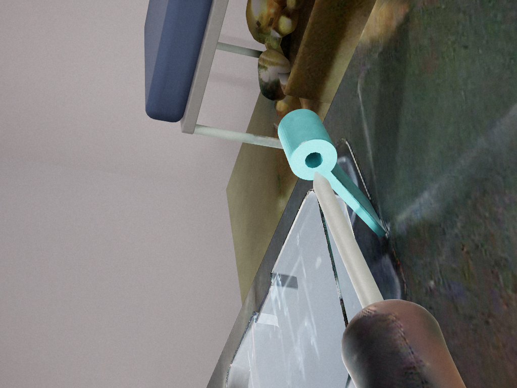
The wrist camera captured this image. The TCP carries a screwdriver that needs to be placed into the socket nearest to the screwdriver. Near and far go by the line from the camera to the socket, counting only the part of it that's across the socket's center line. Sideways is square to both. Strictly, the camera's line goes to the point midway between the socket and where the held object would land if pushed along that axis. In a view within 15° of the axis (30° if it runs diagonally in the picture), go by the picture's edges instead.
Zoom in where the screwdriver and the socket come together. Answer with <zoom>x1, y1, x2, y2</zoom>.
<zoom>250, 120, 390, 260</zoom>
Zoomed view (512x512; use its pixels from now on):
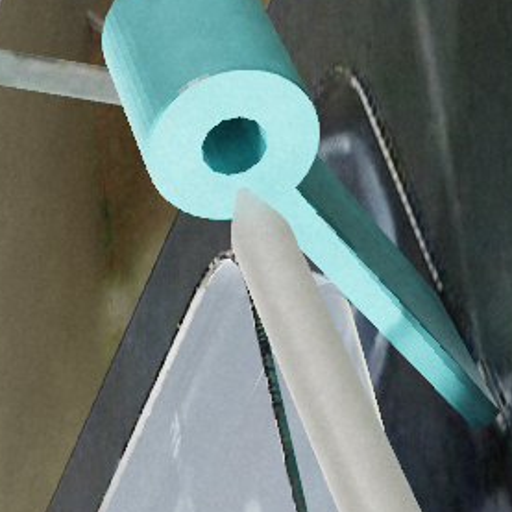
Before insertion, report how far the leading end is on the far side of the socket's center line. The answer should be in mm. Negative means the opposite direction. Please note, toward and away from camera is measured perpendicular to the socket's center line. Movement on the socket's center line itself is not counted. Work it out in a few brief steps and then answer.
Leading end at (243, 194), socket at (234, 146)
Gap along the axis ≈ 12.5 mm
Pushed straight in, it lands at (212, 124)
Its miss has a component of 28.5 px towards the camera
Scale that way ≈ 8.39 px/mm
Offset = 28.5 / 8.39 = 3.4 mm
=> -3.4
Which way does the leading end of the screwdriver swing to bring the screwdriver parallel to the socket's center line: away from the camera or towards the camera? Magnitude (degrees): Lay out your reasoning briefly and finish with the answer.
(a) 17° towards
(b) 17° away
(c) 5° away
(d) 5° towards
Leading end at (243, 194)
30 mm back along its center line: (316, 370)
If it were straight, that would be at (331, 392)
The difference has a component of 25.2 px towards the camera
At about 9.19 px/mm, that's 25.2 / 9.19 = 2.7 mm
Its tail end leans asin(2.7 / 30) = 5° that way, so its leading end points away from the camera
=> d
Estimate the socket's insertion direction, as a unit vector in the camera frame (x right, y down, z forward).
[-0.16, -0.57, 0.81]
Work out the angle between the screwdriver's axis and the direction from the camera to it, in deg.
31°
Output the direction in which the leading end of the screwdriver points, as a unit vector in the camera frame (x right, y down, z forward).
[-0.12, -0.51, 0.85]
